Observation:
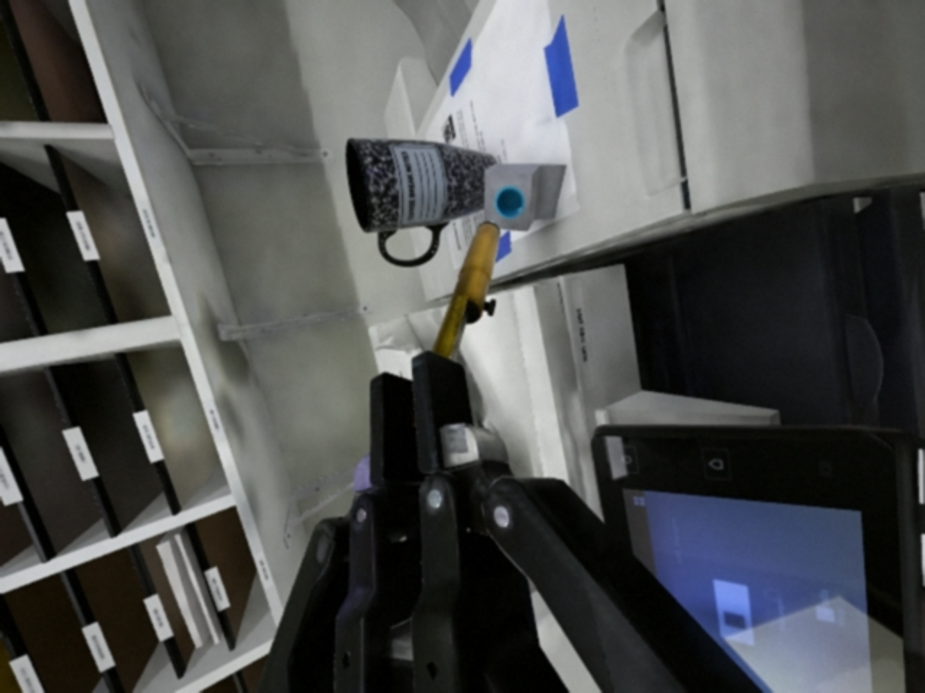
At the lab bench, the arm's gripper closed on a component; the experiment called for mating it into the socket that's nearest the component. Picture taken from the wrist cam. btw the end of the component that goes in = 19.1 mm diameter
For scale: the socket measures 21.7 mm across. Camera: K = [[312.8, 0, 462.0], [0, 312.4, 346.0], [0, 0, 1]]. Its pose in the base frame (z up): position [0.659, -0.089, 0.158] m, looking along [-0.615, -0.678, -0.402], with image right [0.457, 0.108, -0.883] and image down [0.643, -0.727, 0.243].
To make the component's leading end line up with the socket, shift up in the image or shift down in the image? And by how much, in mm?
9.2 mm up
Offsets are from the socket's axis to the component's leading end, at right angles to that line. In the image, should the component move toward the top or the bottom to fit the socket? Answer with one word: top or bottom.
top
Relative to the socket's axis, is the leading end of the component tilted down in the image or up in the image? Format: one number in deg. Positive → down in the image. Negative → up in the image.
-1
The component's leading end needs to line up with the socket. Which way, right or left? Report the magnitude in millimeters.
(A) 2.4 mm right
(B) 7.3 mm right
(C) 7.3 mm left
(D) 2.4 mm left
B
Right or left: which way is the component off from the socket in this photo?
It's off to the left.
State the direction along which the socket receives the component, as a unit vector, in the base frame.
[-0.67, 0.00, -0.75]
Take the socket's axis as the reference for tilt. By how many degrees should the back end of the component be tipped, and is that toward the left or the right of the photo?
11°, toward the left.
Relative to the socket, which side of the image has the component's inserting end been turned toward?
Left
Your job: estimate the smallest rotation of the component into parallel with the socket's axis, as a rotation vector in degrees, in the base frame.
[0, -11, 0]
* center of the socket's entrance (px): [509, 202]
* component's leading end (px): [491, 223]
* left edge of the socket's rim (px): [496, 201]
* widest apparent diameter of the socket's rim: 28 px
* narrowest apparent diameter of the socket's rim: 25 px
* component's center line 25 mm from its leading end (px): [487, 236]
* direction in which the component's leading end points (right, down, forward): [0.18, -0.66, 0.73]
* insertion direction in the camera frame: [0.35, -0.61, 0.71]
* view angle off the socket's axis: 20 deg
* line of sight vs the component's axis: 21 deg
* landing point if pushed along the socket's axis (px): [500, 213]
